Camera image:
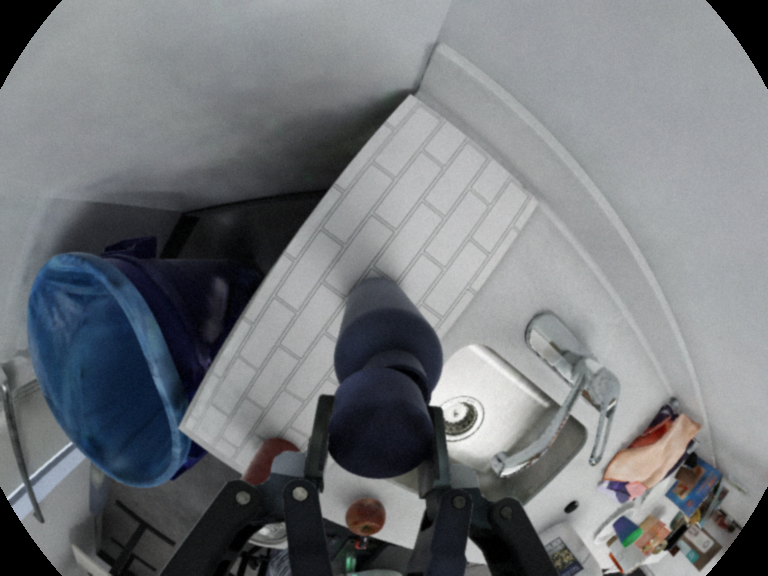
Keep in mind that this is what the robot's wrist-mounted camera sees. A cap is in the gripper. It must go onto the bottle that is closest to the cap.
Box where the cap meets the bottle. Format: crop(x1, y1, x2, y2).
crop(270, 310, 470, 510)
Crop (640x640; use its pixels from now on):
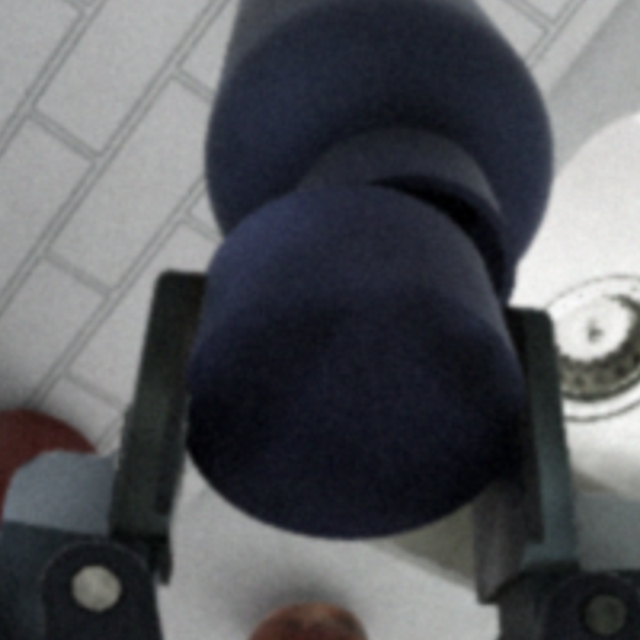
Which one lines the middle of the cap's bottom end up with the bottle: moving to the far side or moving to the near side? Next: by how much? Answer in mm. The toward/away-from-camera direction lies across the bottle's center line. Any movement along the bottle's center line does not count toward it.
3.8 mm to the far side
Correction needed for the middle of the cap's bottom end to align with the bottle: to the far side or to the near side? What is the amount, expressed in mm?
3.8 mm to the far side
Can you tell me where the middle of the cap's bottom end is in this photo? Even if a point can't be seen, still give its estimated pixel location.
[345, 311]
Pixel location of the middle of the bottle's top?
[405, 278]
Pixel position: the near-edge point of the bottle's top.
[390, 176]
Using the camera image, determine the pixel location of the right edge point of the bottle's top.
[518, 258]
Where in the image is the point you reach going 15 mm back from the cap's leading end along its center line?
[349, 370]
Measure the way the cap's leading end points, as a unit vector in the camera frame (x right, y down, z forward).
[-0.05, -0.17, 0.98]
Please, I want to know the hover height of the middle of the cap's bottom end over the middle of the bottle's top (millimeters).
13.3
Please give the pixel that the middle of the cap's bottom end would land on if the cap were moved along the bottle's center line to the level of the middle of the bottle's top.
[341, 267]
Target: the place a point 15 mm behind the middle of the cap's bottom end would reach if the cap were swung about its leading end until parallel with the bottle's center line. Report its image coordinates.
[351, 369]
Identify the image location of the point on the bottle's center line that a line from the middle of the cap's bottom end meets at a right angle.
[415, 321]
